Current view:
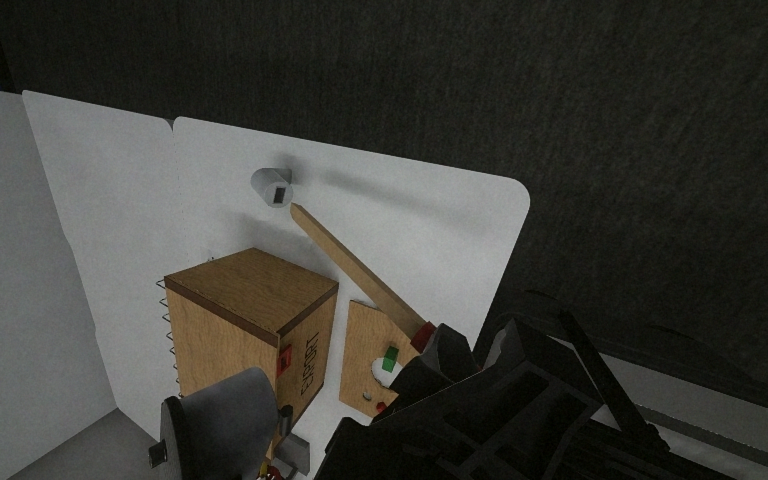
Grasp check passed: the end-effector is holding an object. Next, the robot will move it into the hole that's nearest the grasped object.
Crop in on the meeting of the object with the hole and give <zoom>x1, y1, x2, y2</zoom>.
<zoom>250, 140, 350, 240</zoom>
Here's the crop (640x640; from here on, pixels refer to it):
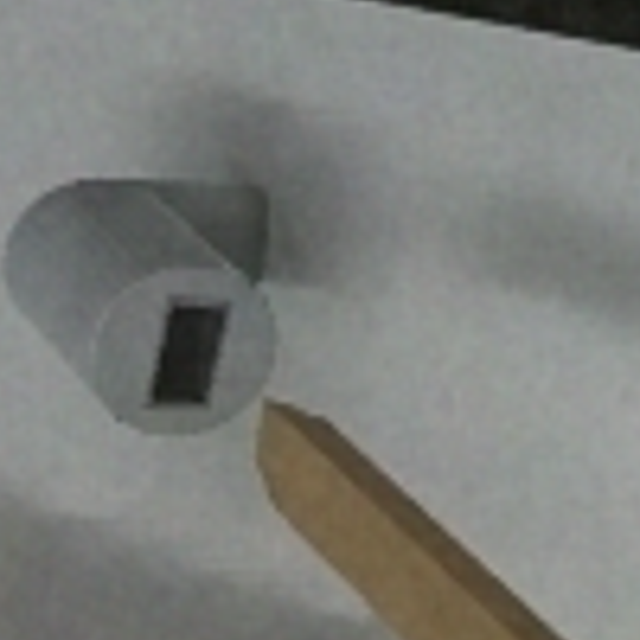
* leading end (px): [264, 429]
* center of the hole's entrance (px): [188, 354]
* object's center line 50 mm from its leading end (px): [406, 568]
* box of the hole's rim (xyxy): [150, 303, 226, 403]
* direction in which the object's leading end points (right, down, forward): [-0.68, -0.54, 0.49]
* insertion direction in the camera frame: [-0.67, -0.55, 0.49]
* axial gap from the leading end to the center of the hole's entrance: 40.5 mm
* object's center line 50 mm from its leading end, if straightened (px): [404, 570]
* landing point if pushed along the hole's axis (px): [168, 332]
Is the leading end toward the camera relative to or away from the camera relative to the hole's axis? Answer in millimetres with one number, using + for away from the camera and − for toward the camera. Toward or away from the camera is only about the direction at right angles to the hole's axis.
-6.9
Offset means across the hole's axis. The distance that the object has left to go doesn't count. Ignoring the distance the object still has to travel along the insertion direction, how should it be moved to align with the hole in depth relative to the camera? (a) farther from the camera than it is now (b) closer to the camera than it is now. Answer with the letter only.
a
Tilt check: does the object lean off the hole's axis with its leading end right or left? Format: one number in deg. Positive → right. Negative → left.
-1
